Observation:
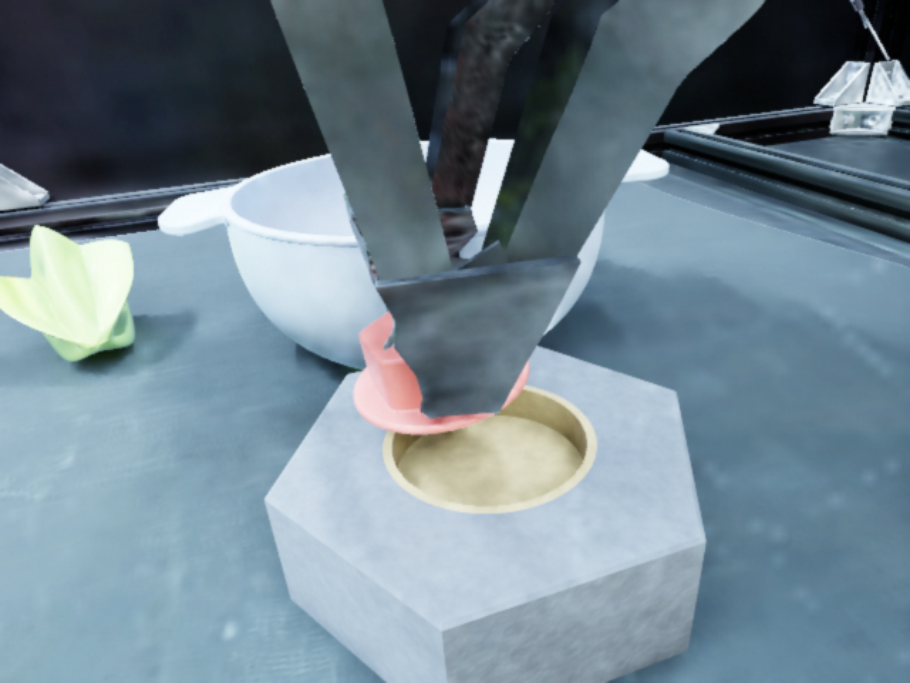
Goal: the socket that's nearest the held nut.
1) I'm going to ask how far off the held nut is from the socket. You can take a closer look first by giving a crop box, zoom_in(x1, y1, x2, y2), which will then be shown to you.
zoom_in(260, 180, 710, 630)
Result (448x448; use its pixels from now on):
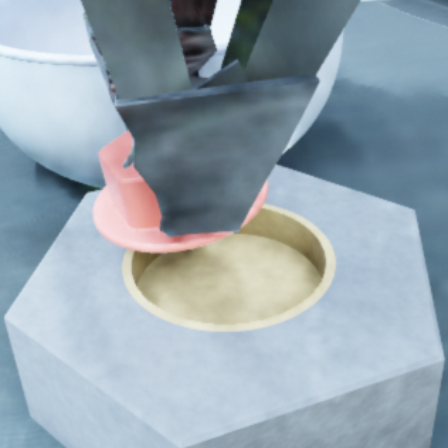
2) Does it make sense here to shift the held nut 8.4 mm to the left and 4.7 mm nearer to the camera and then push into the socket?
No. That move goes the wrong way. Tilt the held nut's upper end 7° to the right, pivoting on its leading end. Move the held nut 8.4 mm to the right and 4.7 mm nearer to the camera. Then push it straight in.
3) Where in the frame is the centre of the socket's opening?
(227, 256)
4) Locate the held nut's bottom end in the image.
(180, 199)
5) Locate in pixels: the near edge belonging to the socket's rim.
(235, 324)
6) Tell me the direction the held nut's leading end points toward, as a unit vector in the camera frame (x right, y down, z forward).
[0.18, 0.86, 0.48]
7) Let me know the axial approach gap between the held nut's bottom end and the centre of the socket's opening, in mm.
10.9
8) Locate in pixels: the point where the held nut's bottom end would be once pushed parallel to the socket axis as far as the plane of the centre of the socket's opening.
(184, 245)
